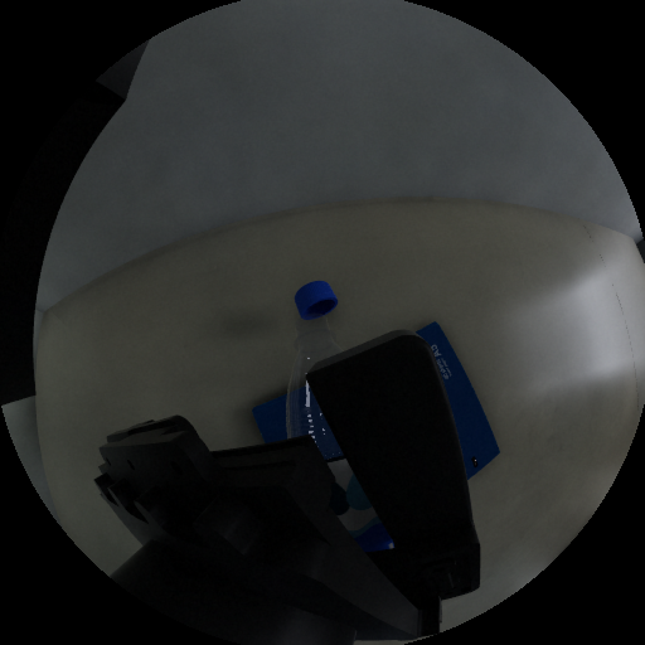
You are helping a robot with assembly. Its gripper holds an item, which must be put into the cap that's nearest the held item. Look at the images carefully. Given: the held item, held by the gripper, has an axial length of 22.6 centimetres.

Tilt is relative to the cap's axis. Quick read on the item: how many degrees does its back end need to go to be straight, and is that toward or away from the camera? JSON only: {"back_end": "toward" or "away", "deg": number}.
{"back_end": "away", "deg": 13}
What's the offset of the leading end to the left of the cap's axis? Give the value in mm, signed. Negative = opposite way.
10.5
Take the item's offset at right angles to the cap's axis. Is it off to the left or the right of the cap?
left
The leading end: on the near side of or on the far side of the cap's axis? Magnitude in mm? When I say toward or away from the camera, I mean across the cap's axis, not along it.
Hard to tell from this view: somewhere between 4.0 mm to the near side and 7.0 mm to the far side. A closer look or another angle would help.
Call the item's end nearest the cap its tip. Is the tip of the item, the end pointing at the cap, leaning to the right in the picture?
Yes
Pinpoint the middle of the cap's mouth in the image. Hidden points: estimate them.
(319, 309)
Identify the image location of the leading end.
(310, 323)
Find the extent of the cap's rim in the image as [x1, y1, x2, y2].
[303, 299, 335, 318]
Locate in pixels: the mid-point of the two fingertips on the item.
(355, 482)
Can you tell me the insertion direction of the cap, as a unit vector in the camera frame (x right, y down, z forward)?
[-0.39, -0.85, 0.35]
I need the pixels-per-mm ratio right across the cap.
1.3
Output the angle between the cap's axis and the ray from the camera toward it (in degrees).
66
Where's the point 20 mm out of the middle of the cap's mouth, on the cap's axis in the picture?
(329, 331)
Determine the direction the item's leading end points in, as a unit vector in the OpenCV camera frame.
[-0.22, -0.81, 0.55]
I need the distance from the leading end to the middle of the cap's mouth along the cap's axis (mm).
7.2
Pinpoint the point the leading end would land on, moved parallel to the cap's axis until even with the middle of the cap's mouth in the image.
(307, 315)
